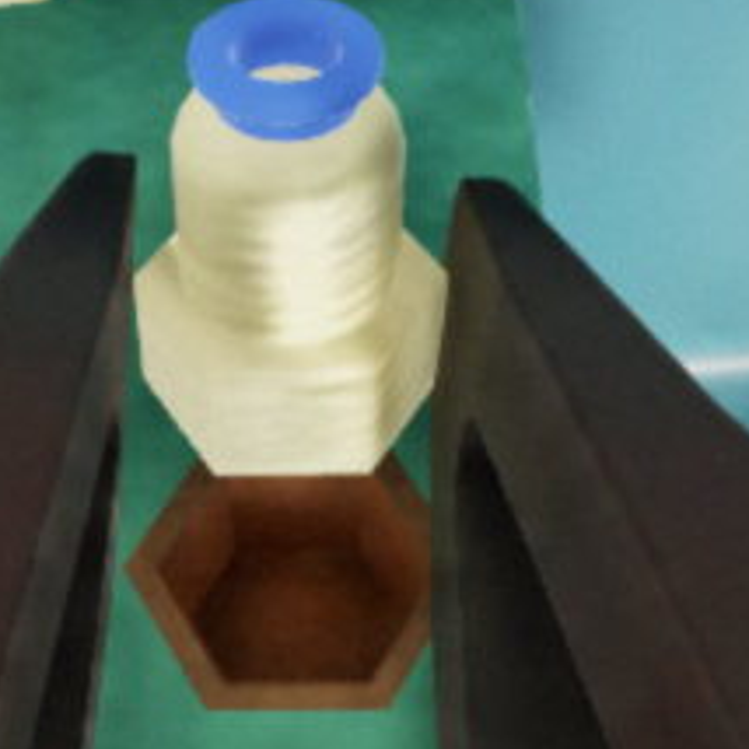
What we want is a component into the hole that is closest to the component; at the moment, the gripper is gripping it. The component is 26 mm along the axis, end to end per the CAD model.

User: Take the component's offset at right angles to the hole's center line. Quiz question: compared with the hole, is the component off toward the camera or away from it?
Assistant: Away from it
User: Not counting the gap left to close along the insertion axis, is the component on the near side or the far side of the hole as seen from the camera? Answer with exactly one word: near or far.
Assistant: far
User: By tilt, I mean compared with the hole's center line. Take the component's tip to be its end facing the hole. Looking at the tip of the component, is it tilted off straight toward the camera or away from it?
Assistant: Toward
